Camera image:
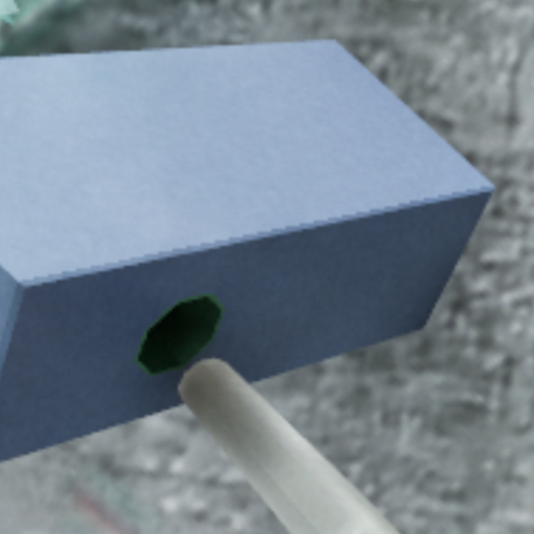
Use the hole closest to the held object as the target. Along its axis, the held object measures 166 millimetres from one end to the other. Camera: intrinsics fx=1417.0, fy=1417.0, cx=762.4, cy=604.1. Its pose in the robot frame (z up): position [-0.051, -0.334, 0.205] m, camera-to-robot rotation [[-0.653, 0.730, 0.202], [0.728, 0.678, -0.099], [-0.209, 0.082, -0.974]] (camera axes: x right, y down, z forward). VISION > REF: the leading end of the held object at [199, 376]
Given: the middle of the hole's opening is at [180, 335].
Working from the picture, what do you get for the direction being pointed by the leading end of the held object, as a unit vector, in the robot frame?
[-0.04, -1.00, -0.05]

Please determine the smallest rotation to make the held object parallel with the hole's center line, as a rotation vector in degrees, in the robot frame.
[-3, 0, 2]

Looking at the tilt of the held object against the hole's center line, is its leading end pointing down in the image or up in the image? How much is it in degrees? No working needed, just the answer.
Up, 3 deg

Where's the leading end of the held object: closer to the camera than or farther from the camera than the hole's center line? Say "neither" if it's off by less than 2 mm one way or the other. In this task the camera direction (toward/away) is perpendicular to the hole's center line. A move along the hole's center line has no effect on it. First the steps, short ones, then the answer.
Leading end at [199, 376], hole at [180, 335]
Gap along the axis ≈ 1.1 mm
Pushed straight in, it lands at [193, 370]
Its miss has a component of 34.7 px farther from the camera
Scale that way ≈ 4.22 px/mm
Offset = 34.7 / 4.22 = 8.2 mm
Final answer: Farther

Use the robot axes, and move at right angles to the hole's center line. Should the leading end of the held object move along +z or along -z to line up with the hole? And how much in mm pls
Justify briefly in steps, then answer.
Move down in the image ≈ -1.9 mm, along [0.94, 0.00, 0.35]
Move farther from the camera ≈ -8.2 mm, along [0.35, 0.00, -0.94]
z: -1.9 × 0.35 + -8.2 × -0.94 = 7.0 mm
Final answer: +z, 7.0 mm
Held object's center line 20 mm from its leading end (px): [304, 489]
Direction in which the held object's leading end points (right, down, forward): [-0.69, -0.71, 0.14]
